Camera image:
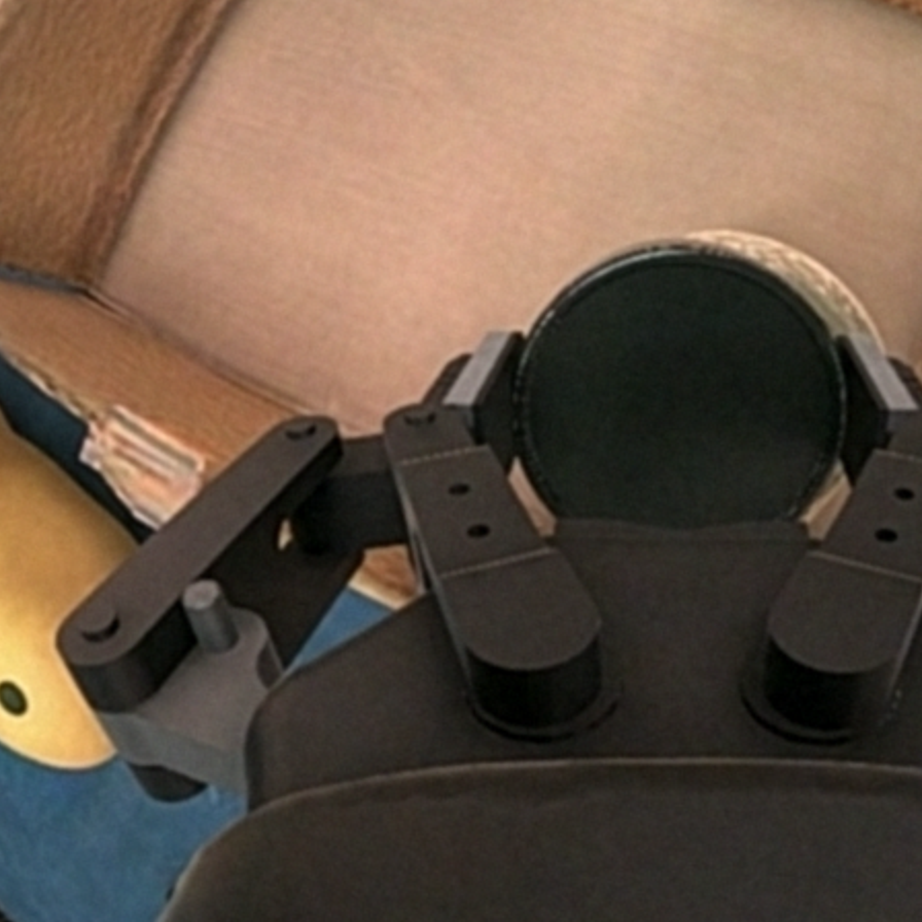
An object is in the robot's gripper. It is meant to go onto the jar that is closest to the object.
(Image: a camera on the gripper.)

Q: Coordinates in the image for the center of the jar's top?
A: [745, 387]

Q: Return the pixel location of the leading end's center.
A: [678, 394]

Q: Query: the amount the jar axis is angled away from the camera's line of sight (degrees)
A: 6 deg

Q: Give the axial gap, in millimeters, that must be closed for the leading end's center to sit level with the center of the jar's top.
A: Hard to tell when looking along the axis: about 0 to 16 mm. A side view would settle it.

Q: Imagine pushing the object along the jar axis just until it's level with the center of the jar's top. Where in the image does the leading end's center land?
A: [677, 396]

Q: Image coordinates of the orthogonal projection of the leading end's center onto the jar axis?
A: [751, 383]

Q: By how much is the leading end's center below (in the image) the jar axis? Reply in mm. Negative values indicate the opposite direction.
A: 2.1

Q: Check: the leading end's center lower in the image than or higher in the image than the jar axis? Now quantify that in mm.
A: lower, 2.1 mm

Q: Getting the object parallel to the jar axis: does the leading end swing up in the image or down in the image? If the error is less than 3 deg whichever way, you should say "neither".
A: down

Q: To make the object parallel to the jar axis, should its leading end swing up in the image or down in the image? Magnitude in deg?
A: down, 19 deg

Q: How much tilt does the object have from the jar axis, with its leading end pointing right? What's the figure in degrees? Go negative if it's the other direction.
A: 0

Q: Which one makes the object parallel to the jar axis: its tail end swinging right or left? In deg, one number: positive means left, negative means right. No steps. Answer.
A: 0

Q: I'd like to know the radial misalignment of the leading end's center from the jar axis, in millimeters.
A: 15.7 mm
